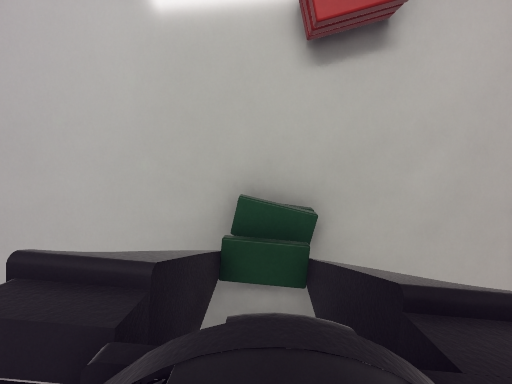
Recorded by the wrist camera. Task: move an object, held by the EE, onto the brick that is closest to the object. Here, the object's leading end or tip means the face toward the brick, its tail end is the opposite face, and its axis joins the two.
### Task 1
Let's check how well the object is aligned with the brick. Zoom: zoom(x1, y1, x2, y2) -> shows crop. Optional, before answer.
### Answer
zoom(160, 170, 350, 360)
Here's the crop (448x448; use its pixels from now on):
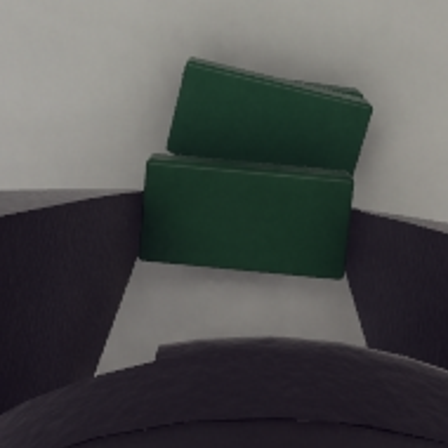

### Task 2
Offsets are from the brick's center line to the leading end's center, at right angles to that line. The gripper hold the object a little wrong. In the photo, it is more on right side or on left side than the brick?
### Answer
Left side

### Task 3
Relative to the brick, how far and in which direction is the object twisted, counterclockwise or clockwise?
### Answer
It's twisted 9° counterclockwise.

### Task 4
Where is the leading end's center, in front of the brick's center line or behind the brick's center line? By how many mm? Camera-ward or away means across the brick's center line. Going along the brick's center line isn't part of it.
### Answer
Behind, 15 mm

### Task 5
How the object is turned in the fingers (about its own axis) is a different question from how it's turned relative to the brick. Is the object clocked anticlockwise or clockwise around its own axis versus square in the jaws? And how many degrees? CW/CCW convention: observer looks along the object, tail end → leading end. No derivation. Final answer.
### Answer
Clockwise, 1°

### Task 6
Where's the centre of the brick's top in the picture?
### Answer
(268, 129)

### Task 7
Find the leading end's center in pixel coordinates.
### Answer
(245, 209)

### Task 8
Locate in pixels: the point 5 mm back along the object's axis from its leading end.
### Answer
(245, 217)

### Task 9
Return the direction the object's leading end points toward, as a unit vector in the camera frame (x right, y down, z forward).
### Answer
[0.02, -0.07, 1.00]

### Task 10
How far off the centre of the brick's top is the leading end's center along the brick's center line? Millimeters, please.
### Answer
7 mm

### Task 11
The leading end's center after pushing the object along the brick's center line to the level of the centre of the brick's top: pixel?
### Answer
(244, 196)
